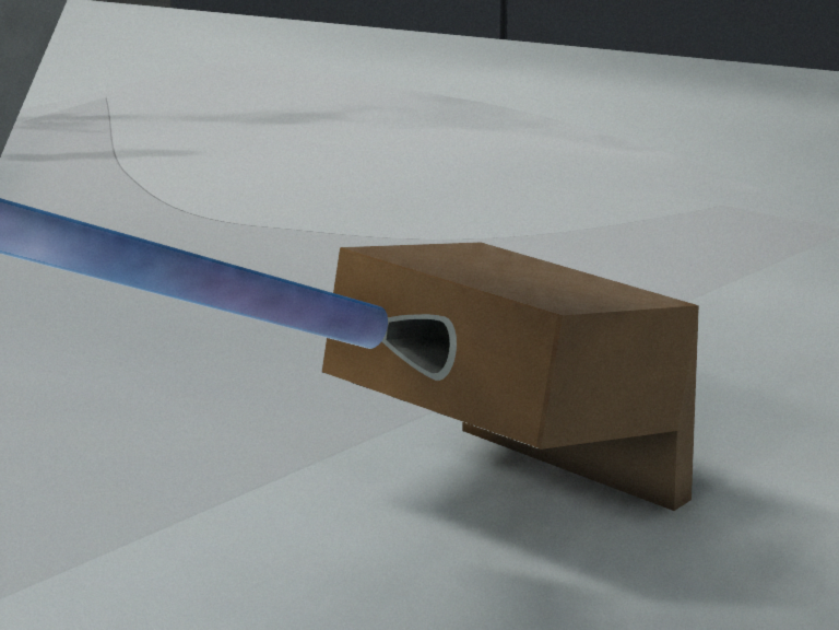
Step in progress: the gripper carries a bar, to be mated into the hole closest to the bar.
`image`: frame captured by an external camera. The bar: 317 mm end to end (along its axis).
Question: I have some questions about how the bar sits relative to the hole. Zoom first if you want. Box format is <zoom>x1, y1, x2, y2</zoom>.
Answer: <zoom>110, 130, 510, 530</zoom>
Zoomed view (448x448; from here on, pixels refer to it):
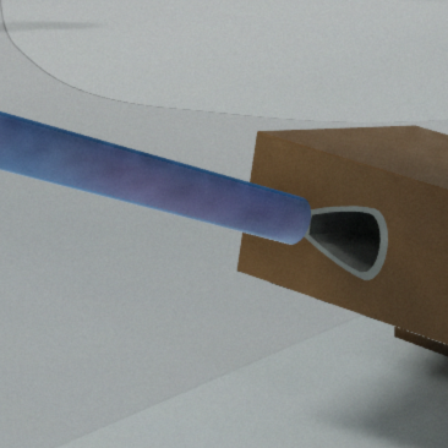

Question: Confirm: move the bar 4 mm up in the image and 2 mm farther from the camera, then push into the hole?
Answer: No. That move goes the wrong way. Tilt the bar's tail end 11° down in the image and 10° farther from the camera, pivoting on its leading end. Shift the bar 4 mm down in the image and 2 mm farther from the camera. Then guide it straight in.

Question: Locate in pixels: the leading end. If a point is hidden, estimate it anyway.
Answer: (275, 214)

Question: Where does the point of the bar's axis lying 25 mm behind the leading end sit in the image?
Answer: (184, 190)

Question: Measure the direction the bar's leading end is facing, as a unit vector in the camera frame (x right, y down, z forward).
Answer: [0.52, 0.15, 0.84]

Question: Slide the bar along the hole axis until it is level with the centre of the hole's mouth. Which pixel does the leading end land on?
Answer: (349, 209)

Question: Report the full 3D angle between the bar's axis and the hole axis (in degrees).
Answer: 15
